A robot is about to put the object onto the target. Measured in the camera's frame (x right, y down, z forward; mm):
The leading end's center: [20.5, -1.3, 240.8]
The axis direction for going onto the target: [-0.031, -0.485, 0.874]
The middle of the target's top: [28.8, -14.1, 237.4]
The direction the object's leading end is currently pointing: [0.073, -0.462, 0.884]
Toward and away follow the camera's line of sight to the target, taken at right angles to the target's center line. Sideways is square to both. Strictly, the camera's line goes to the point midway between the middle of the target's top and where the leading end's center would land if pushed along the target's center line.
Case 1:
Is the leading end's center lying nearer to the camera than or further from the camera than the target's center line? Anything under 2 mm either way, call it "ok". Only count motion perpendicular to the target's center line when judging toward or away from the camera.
further
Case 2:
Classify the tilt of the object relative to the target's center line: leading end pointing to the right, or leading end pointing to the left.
right
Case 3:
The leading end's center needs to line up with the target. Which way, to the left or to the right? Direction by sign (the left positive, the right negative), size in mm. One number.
-11.6
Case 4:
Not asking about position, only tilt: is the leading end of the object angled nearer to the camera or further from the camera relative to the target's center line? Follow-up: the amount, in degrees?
further, 3 degrees
